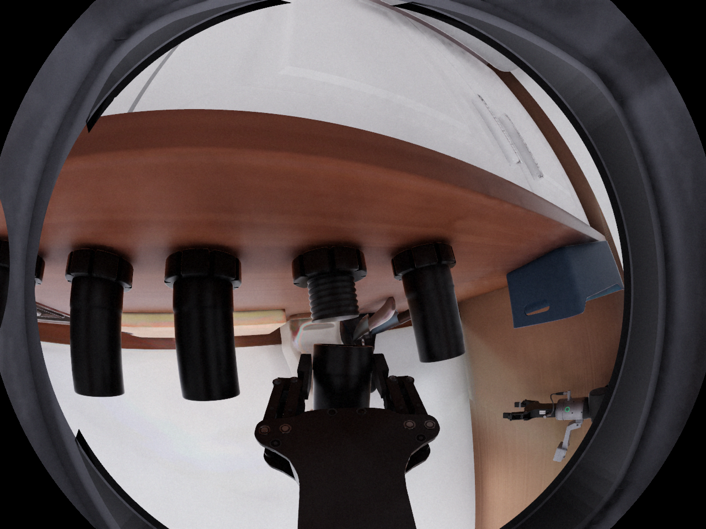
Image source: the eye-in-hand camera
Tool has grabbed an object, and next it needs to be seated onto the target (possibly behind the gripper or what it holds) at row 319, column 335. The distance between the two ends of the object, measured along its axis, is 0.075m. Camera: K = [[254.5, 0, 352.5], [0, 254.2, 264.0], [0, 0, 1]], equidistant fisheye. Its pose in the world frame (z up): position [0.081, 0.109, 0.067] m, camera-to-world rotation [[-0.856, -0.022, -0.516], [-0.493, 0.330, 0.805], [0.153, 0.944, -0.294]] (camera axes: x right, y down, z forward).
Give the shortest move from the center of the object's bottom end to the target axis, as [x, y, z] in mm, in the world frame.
[3.6, -0.6, 0.0]

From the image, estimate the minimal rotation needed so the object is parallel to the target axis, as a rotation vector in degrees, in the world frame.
[6, -9, 0]

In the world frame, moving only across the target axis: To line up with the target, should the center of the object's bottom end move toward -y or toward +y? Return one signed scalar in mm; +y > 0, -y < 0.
-0.6

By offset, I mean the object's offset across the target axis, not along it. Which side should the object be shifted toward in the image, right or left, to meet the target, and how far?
Left, 3.0 mm

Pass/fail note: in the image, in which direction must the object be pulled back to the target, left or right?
Left

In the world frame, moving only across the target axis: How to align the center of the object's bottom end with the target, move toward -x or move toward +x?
+x

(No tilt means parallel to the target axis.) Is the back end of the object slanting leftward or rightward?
It slants leftward.

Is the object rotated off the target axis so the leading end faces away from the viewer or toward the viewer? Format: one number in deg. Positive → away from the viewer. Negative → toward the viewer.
-1

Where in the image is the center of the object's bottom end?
[343, 345]

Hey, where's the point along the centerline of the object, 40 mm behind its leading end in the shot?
[341, 398]

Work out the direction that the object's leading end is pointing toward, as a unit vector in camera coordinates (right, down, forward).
[0.04, -0.96, 0.28]

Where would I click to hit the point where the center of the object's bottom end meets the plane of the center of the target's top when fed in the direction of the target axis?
[339, 319]

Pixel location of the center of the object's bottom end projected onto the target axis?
[339, 345]

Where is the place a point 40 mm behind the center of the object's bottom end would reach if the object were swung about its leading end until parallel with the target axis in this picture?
[352, 398]
